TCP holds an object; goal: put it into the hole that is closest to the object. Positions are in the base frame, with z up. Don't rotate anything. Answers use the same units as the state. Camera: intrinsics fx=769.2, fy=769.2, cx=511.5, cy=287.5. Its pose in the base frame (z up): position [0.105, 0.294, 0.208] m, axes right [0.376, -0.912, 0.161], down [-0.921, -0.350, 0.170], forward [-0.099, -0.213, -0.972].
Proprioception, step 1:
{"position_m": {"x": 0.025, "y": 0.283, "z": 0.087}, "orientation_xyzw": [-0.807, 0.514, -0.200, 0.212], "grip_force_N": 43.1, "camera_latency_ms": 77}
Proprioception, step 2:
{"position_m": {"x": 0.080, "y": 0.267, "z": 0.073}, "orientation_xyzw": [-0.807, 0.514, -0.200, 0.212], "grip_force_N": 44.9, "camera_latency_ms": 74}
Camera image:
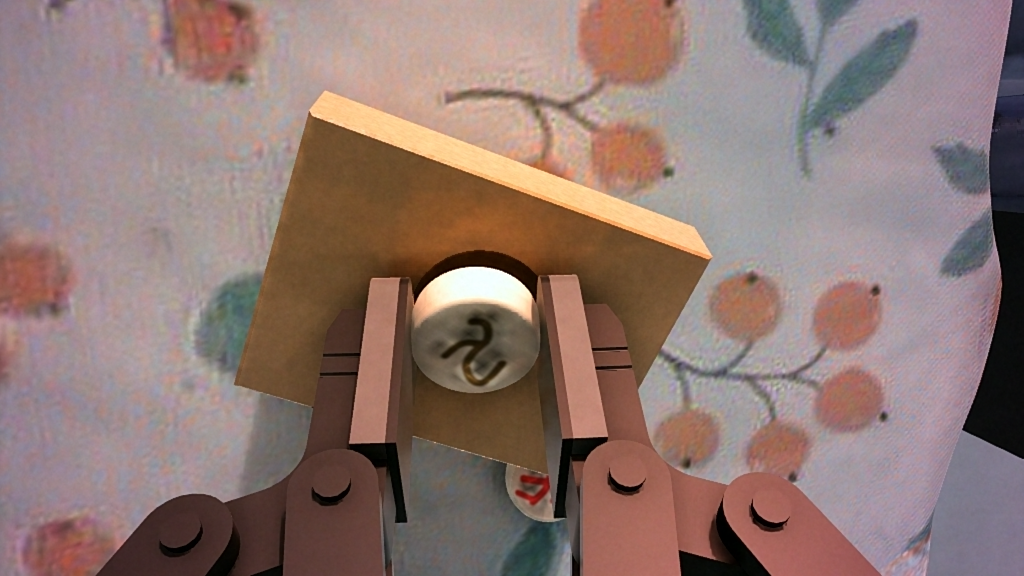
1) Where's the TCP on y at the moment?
0.267
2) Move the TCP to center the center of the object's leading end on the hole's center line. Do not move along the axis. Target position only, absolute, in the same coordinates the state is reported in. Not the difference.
{"x": 0.079, "y": 0.266, "z": 0.073}
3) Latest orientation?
[-0.807, 0.514, -0.200, 0.212]
